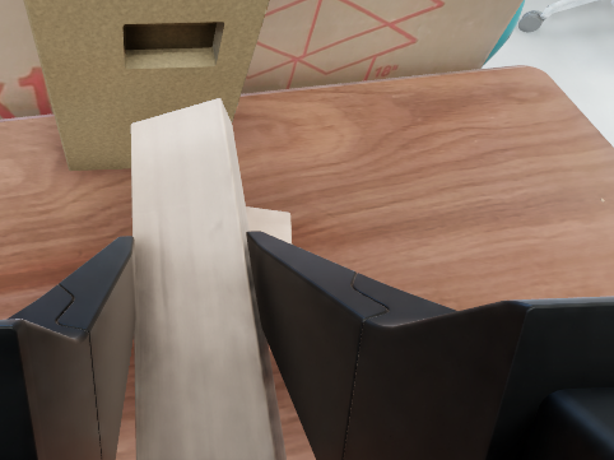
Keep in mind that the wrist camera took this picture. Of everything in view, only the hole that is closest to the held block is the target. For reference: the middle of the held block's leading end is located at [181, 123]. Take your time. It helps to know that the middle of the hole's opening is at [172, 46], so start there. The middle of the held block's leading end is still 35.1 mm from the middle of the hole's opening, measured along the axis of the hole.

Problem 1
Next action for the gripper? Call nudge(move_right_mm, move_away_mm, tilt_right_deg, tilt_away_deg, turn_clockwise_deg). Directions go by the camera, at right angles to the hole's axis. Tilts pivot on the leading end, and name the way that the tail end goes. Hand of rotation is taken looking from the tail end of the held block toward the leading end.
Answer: nudge(0.2, 0.1, 2, -1, 24)

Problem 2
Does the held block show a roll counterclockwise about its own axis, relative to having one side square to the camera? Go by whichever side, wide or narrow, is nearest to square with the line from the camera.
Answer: yes
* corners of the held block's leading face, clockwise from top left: [130, 122], [220, 96], [232, 123], [148, 146]
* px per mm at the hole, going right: 2.8
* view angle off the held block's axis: 53°
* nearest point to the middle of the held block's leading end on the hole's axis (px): [182, 123]
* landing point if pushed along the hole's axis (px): [171, 46]
